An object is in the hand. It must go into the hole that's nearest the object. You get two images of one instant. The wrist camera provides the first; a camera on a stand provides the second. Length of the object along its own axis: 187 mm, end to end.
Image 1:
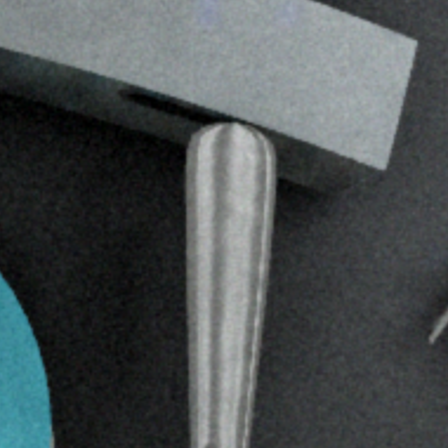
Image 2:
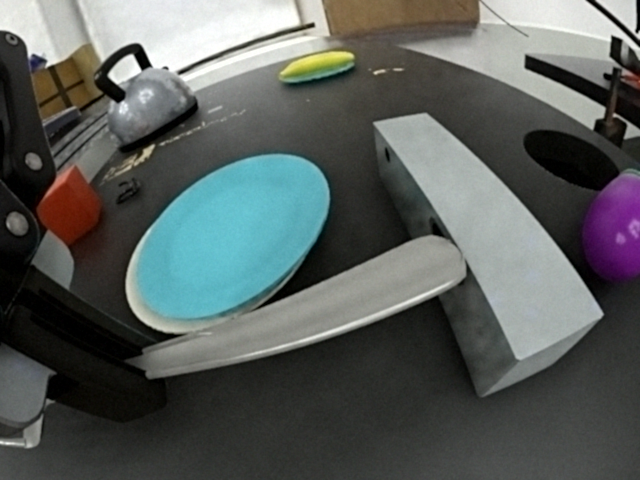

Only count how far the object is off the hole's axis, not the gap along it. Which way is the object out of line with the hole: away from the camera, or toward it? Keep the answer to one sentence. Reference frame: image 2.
It is out of line toward the camera.

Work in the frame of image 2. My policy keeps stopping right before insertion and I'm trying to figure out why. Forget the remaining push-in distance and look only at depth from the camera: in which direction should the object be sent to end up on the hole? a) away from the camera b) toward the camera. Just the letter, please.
a

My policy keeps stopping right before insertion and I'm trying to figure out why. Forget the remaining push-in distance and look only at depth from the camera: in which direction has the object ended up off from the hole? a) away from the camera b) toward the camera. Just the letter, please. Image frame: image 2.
b

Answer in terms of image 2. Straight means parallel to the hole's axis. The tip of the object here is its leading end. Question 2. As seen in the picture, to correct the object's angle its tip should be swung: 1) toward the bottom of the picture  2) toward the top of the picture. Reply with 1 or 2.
1

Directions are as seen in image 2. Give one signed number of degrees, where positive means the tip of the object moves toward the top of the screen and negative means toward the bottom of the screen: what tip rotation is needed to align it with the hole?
-9.2

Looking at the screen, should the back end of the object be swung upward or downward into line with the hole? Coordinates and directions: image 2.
upward

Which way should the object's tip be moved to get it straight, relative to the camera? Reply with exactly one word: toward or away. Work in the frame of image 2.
toward

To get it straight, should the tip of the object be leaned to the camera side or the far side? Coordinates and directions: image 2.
Lean it 10.1° to the camera side.

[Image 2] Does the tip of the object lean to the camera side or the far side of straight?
It leans to the far side, by 10.1°.
